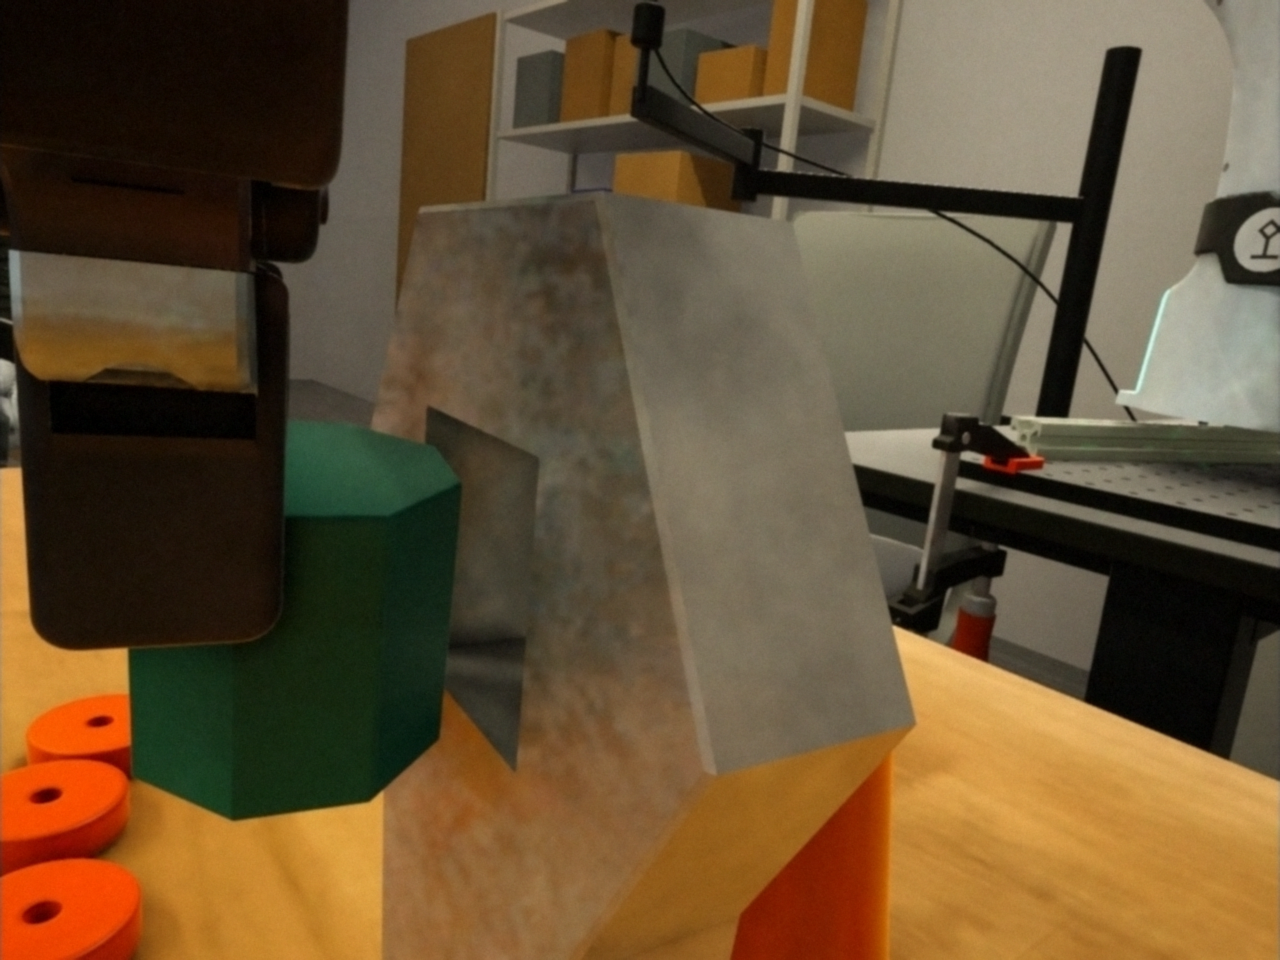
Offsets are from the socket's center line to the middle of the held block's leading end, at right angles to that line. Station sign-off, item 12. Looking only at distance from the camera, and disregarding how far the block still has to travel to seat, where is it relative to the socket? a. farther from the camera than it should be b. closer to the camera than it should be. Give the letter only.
a
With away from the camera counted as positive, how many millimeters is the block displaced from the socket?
1.2 mm
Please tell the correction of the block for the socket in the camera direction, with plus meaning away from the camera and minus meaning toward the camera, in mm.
-1.2 mm
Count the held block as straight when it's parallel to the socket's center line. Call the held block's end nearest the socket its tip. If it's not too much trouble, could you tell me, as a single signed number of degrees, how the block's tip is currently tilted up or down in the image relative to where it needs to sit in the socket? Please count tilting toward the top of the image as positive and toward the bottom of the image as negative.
-2°
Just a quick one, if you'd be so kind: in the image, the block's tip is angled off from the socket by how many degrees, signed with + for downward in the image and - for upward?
+2°
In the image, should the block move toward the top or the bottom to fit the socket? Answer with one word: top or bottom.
top
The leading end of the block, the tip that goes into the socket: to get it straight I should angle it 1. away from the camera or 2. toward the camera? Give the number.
1
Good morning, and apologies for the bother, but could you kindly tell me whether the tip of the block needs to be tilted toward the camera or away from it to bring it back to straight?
Away
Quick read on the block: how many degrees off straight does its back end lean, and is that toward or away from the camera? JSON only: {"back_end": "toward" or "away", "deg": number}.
{"back_end": "away", "deg": 6}
